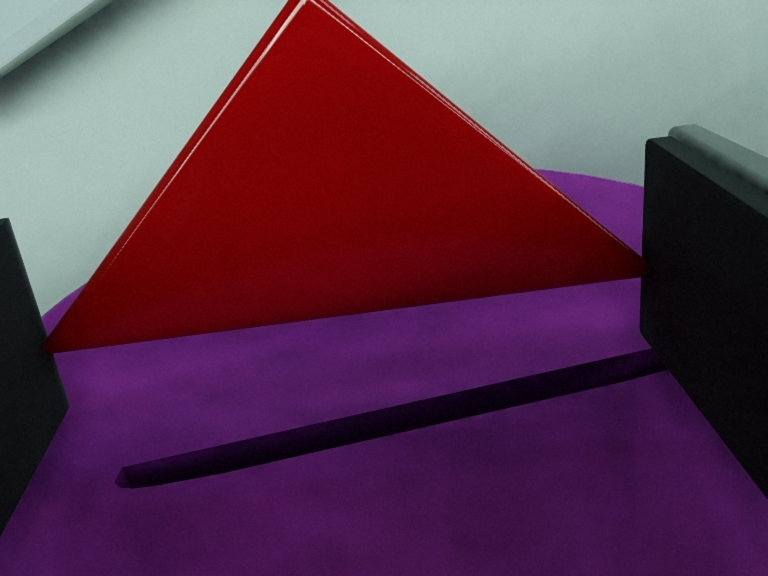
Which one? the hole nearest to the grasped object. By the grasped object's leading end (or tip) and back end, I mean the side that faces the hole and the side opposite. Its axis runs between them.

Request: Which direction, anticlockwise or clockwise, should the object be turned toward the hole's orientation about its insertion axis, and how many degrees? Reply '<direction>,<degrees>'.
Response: anticlockwise,7
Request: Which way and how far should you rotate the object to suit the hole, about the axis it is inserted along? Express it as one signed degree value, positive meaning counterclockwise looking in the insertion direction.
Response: +7°
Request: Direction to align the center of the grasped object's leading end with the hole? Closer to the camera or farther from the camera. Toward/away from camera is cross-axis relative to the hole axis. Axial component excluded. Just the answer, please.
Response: closer
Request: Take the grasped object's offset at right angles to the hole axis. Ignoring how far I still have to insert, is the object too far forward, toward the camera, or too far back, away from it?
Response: It's too far back.
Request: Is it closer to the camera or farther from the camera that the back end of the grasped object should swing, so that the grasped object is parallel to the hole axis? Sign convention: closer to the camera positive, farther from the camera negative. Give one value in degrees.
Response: 9
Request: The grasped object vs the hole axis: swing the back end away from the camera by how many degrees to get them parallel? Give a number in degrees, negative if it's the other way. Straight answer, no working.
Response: -9
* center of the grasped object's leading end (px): (350, 313)
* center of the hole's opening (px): (423, 413)
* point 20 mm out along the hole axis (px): (412, 298)
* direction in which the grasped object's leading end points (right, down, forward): [0.10, 0.88, 0.47]
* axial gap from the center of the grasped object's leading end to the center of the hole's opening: 14 mm
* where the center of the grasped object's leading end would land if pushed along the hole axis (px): (362, 389)
